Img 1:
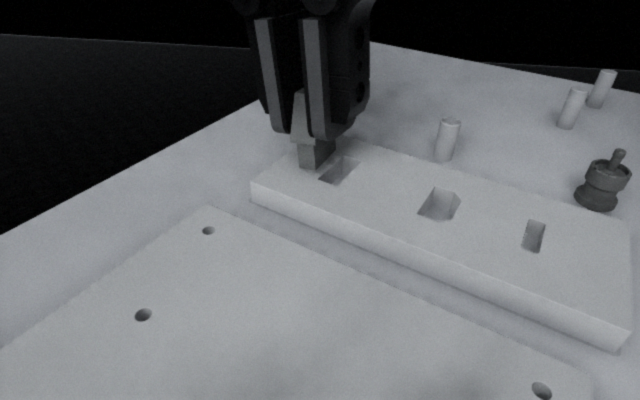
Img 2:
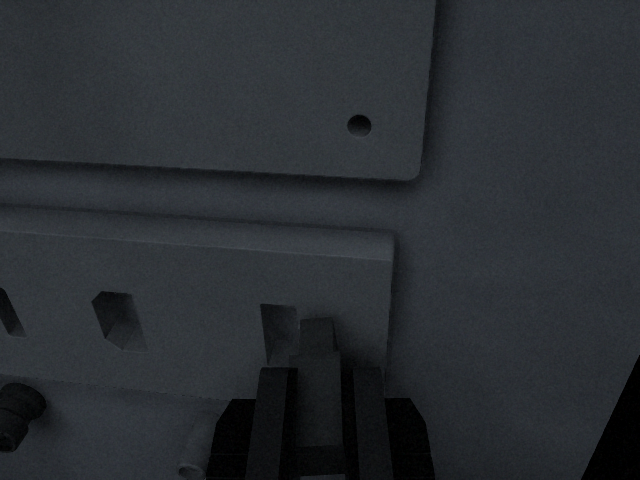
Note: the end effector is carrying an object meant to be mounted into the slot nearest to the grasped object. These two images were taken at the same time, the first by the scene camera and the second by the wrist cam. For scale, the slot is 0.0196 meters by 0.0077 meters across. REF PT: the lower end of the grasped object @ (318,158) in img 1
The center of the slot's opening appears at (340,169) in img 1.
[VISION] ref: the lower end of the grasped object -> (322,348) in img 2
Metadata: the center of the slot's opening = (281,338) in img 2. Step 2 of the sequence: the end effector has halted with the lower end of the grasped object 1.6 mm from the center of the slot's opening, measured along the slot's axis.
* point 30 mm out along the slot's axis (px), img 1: (346,89)
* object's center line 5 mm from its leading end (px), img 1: (317,146)
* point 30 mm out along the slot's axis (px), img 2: (244,466)
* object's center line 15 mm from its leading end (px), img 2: (321,409)
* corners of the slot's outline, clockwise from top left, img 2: (259,303), (296,307), (300,370), (267,367)
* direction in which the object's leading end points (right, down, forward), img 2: [0.01, -0.62, 0.79]
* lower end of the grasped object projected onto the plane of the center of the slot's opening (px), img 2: (323,342)
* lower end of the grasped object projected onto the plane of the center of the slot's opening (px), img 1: (318,162)
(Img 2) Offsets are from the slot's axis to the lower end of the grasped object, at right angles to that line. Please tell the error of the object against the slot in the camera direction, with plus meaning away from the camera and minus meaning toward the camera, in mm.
-2 mm
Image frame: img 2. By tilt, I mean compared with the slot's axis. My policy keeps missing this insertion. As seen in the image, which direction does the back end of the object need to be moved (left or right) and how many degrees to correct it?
Left, 8 degrees
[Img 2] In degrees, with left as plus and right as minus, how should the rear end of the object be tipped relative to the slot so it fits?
+8°
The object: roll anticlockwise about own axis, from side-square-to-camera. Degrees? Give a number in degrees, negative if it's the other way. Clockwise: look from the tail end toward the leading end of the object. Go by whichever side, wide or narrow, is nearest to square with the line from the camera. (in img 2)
8
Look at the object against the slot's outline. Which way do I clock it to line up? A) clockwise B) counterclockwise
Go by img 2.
A
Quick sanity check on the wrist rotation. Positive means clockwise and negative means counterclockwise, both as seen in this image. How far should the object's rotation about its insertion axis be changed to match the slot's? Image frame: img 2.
6°
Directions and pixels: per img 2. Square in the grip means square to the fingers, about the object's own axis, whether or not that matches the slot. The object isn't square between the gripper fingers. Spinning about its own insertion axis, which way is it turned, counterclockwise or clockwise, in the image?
counterclockwise
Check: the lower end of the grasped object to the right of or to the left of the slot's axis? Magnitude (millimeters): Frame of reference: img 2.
9 mm right
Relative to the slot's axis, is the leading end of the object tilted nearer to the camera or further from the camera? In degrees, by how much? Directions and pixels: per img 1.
5 degrees nearer
